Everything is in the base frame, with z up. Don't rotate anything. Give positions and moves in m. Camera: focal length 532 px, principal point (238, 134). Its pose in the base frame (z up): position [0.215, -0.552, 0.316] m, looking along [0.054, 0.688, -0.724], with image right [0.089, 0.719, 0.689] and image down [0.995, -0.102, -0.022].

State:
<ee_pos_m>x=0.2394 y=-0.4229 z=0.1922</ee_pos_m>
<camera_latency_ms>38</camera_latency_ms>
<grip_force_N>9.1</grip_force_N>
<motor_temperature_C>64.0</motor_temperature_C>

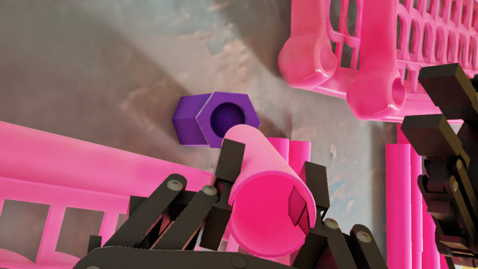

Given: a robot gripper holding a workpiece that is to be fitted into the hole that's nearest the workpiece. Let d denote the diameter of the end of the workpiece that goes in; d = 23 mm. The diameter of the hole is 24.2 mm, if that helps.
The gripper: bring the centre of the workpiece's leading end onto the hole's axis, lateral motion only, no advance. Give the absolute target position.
x=0.2262 y=-0.4265 z=0.1895
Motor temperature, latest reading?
64.0 C
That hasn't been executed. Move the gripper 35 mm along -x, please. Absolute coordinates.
x=0.2044 y=-0.4229 z=0.1922
